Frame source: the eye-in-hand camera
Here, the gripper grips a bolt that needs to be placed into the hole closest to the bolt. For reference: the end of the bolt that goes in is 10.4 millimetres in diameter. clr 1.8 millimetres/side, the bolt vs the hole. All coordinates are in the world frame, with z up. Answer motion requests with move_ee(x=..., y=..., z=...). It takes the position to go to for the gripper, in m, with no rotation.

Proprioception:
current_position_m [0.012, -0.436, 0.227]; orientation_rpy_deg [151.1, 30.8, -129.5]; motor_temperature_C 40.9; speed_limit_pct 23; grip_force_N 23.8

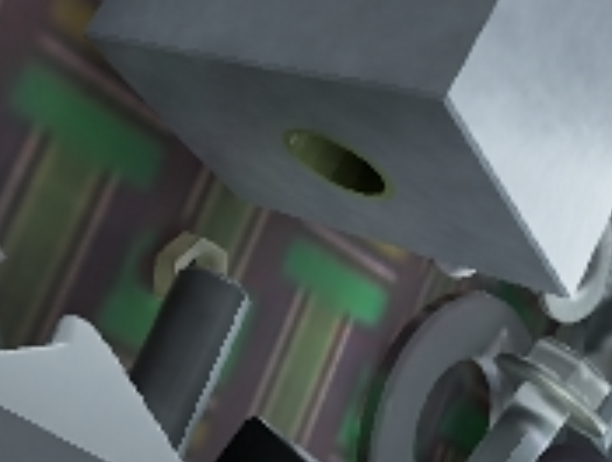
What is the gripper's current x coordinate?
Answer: 0.012
